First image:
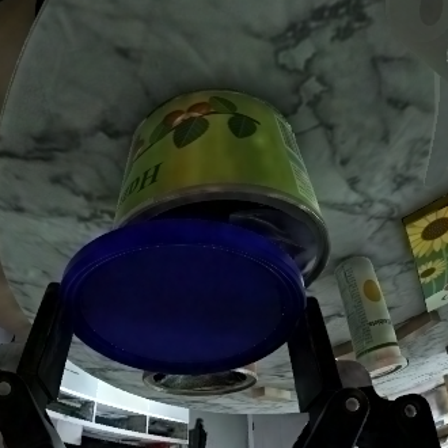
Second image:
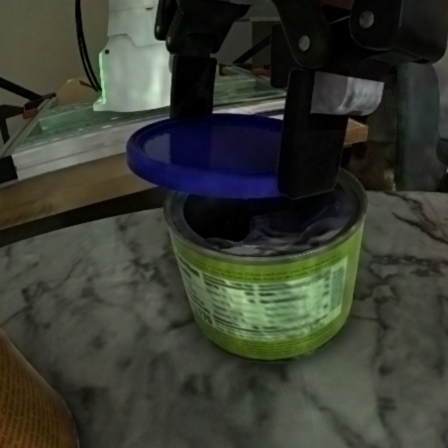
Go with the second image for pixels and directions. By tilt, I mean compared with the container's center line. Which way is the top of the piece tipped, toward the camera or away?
away
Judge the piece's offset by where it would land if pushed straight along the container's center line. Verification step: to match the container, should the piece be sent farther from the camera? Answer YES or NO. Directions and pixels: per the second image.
NO
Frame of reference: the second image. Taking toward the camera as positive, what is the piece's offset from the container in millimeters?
-8.3 mm
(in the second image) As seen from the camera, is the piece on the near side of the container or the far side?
far
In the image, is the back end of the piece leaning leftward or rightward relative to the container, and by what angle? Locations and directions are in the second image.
Rightward, 6°
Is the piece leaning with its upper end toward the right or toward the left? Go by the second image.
Its upper end is leaning toward the right.
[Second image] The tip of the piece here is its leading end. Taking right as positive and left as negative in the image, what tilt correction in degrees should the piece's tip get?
6°
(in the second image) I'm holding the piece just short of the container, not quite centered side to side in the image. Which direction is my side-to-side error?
Leftward.
